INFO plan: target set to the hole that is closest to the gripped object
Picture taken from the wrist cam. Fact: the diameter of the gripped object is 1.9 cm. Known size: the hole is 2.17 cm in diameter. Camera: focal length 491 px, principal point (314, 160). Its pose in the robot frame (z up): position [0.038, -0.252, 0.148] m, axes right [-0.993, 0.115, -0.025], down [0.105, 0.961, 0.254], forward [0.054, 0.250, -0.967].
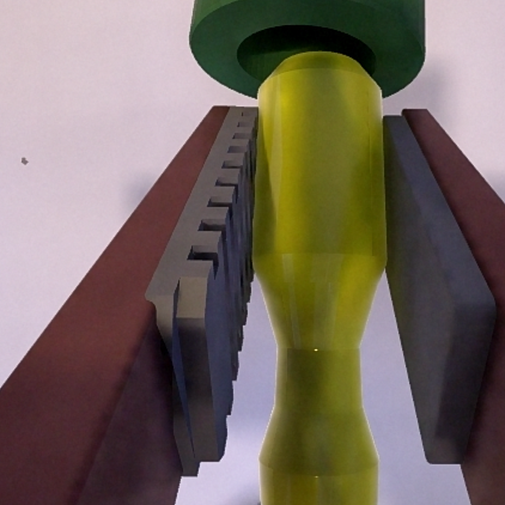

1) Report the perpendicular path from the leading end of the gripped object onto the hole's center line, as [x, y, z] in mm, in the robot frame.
[2.0, -0.4, 0.2]

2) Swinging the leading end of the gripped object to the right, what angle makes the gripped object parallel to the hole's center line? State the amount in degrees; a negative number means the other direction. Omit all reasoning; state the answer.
3.4

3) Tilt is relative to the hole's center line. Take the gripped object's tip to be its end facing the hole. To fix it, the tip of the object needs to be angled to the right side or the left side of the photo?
It needs to be angled to the right side.

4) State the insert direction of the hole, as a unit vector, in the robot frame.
[-0.14, -0.84, -0.53]

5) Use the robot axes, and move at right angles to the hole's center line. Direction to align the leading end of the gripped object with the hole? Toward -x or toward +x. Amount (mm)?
+x, 2.0 mm

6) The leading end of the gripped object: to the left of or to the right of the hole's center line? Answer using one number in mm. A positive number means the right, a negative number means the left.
2.1

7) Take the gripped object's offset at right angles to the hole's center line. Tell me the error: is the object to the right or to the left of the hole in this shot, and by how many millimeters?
To the right, 2.1 millimeters

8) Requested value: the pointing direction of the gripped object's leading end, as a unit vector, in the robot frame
[-0.08, -0.84, -0.54]
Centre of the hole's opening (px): (306, 63)
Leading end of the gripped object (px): (319, 71)
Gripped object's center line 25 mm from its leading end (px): (319, 231)
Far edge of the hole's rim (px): (305, 92)
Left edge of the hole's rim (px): (237, 58)
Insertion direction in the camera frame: [0.06, -0.95, 0.29]
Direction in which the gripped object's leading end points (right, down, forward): [0.00, -0.95, 0.30]
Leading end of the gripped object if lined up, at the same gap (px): (306, 70)
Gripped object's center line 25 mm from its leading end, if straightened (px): (309, 231)
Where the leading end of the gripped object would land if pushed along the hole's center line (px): (319, 64)
